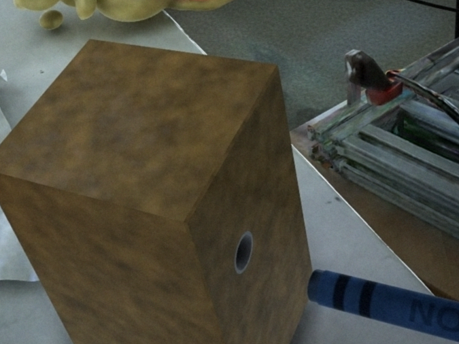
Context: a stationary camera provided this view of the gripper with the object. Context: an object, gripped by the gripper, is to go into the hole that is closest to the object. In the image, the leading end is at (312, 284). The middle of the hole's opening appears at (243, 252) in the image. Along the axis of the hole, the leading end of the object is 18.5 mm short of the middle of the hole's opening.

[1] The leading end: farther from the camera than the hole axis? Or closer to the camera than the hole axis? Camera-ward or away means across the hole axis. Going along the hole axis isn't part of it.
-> closer

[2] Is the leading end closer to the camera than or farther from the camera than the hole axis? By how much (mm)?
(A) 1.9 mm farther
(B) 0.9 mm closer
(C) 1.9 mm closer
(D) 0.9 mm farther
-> C
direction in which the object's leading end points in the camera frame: [-0.82, -0.11, 0.56]
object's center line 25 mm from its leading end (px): (426, 313)
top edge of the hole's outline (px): (248, 234)

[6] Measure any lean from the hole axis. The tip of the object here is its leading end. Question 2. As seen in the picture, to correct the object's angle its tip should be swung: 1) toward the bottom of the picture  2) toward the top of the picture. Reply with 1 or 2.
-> 2
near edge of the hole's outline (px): (237, 250)
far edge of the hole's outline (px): (250, 254)
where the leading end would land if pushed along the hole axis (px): (238, 263)
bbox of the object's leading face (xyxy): [306, 268, 318, 301]
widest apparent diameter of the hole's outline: 37 px
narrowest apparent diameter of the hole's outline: 13 px
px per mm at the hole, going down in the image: 4.2
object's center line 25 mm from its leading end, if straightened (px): (427, 317)
